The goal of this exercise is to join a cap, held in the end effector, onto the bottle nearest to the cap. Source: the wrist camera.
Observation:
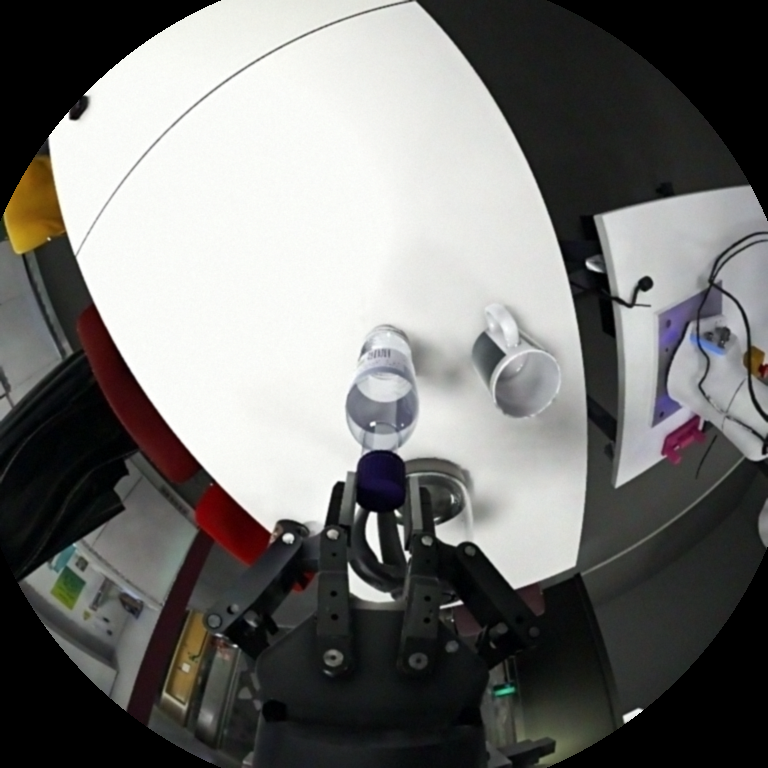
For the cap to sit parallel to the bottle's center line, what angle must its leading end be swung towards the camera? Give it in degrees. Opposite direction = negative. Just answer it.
0.8

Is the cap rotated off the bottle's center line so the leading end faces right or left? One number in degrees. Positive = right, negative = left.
-0.6

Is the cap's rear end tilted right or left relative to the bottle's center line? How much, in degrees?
0.6 degrees right

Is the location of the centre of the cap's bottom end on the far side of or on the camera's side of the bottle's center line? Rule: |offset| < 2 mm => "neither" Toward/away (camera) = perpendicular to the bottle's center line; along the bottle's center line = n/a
camera's side

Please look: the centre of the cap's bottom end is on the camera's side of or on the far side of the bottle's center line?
camera's side
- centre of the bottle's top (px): (380, 439)
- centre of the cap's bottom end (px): (381, 467)
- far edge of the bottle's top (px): (379, 455)
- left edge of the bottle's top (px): (358, 438)
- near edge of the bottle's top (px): (381, 422)
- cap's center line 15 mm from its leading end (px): (380, 485)
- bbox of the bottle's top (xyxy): [359, 422, 402, 455]
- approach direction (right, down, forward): [0.03, -0.46, 0.89]
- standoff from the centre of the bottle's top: 34 mm
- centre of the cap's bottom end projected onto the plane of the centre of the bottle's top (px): (382, 433)
